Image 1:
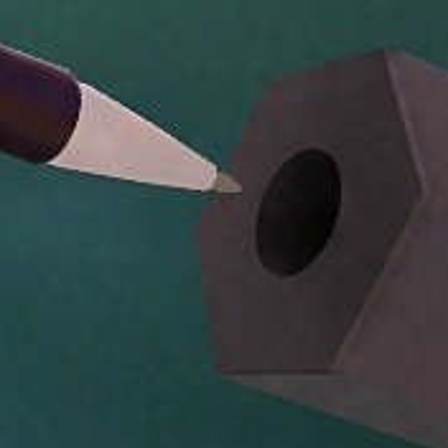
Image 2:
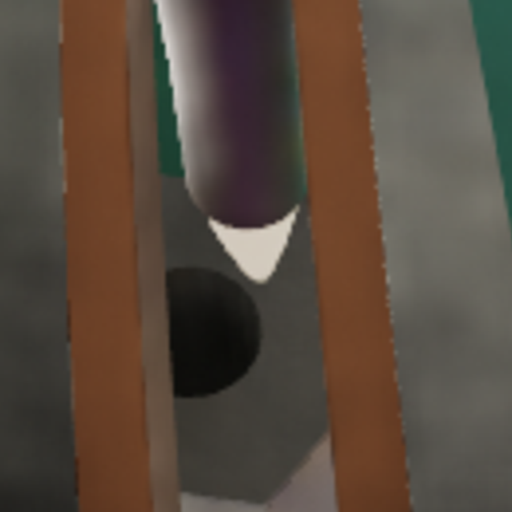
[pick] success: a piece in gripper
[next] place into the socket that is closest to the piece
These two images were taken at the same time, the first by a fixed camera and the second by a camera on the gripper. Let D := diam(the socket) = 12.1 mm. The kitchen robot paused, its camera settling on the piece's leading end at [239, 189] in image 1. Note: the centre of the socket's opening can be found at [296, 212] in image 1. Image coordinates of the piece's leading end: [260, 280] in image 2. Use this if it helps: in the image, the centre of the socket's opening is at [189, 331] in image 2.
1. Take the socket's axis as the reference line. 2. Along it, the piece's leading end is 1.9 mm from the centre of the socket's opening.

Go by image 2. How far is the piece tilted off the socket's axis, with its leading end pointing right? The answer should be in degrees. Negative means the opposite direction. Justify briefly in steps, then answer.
Leading end at [260, 280]
30 mm back along its center line: [241, 120]
If it were straight, that would be at [245, 117]
The difference has a component of 4.4 px left
At about 14.18 px/mm, that's 4.4 / 14.18 = 0.3 mm
Its tail end leans asin(0.3 / 30) = 1° that way, so its leading end points right
So: +1

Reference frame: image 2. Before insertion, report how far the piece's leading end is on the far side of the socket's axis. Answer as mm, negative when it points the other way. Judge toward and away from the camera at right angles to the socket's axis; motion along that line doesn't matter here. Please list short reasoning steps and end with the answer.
Image 2: leading end at [260, 280], socket at [189, 331]
Image 1: leading end at [239, 189], socket at [296, 212]
Let g be the gap along the axis, d the offset away from image 2's camera, and s the offset to the right in image 2
s ≈ 6.5 mm
In image 2 it looks 3.2 mm out along the axis: 0.37 g + 0.93 d - 0.05 s = 3.2
In image 1 it looks 5.6 mm out along the axis: 0.84 g + 0.24 d + 0.49 s = 5.6
Solving: g = 2.0 mm, d = 3.0 mm
So: +3.0

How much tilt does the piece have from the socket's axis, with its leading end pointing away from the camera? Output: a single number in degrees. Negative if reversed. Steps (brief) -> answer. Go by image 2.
Leading end at [260, 280]
30 mm back along its center line: [241, 120]
If it were straight, that would be at [245, 117]
The difference has a component of 2.2 px toward the camera
At about 12.41 px/mm, that's 2.2 / 12.41 = 0.2 mm
Its tail end leans asin(0.2 / 30) = 0° that way
So: 0

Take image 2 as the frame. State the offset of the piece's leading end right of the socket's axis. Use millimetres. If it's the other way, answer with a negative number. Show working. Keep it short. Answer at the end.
Leading end at [260, 280], socket at [189, 331]
Gap along the axis ≈ 1.9 mm
Pushed straight in, it lands at [261, 289]
Its miss has a component of 77.1 px right
Scale that way ≈ 11.81 px/mm
Offset = 77.1 / 11.81 = 6.5 mm
So: +6.5

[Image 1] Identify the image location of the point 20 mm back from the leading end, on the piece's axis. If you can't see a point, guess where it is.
[56, 120]

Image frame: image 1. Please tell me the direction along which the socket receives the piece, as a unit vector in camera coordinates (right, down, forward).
[0.89, 0.35, 0.28]

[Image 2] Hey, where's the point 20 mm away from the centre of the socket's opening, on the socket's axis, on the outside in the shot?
[170, 236]

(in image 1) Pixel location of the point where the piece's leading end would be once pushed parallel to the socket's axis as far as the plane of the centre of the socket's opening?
[256, 195]
